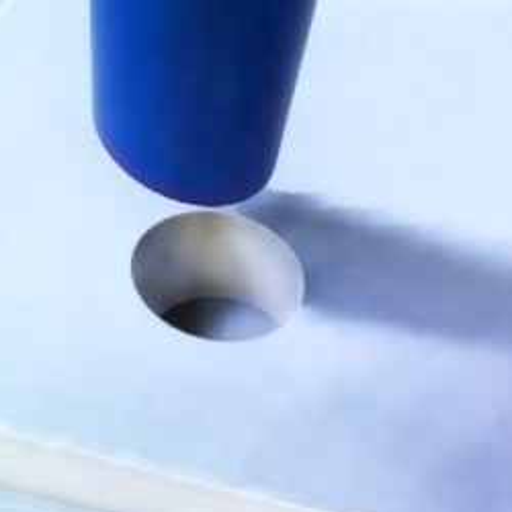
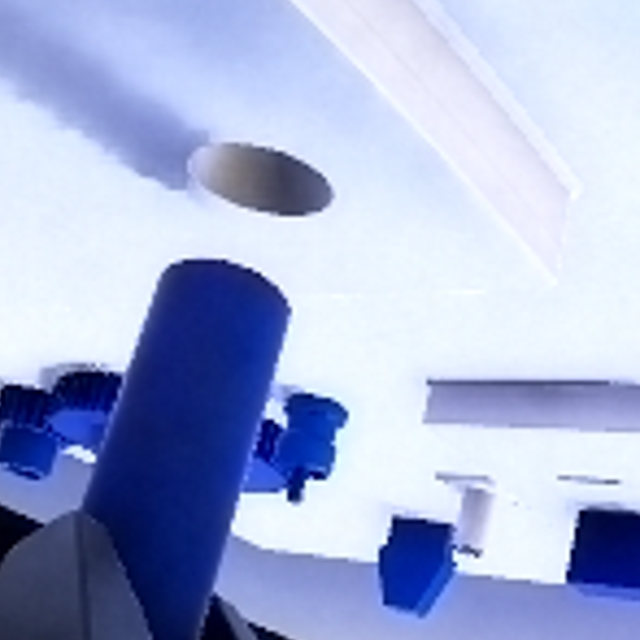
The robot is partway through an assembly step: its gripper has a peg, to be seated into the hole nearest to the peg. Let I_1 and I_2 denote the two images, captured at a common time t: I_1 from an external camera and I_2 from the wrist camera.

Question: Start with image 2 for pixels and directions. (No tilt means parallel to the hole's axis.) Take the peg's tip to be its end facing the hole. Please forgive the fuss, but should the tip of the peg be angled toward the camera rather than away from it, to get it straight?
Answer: Yes

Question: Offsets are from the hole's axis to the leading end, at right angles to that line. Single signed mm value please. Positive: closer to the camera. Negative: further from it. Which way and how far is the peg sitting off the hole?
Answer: -5.6

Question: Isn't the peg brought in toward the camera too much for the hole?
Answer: No

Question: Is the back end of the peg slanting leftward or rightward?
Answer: It slants leftward.
